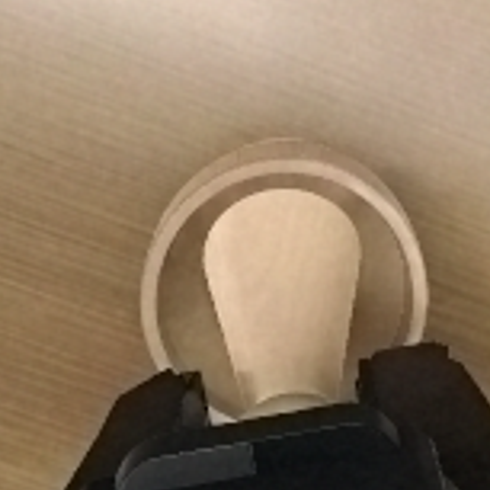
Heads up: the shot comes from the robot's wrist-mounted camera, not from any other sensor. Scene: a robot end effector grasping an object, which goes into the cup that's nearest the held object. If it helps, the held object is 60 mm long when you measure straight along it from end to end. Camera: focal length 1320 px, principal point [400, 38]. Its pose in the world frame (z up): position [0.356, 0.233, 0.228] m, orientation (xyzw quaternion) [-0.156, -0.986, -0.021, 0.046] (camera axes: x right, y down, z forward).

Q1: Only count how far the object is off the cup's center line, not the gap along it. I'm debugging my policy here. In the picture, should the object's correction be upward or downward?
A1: Downward
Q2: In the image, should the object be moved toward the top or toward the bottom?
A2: Bottom
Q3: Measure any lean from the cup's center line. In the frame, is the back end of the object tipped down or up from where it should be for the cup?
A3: down
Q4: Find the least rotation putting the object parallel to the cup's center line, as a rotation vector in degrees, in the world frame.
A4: [22, -6, 0]
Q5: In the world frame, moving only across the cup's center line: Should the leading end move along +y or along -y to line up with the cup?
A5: +y
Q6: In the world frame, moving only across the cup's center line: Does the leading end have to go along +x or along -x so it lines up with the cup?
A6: +x
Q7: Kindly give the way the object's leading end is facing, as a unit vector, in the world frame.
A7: [-0.10, -0.37, -0.92]
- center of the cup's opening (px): [285, 300]
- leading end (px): [282, 255]
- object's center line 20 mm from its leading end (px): [287, 331]
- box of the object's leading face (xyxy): [203, 187, 360, 319]
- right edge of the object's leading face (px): [360, 252]
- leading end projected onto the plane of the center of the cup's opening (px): [282, 247]
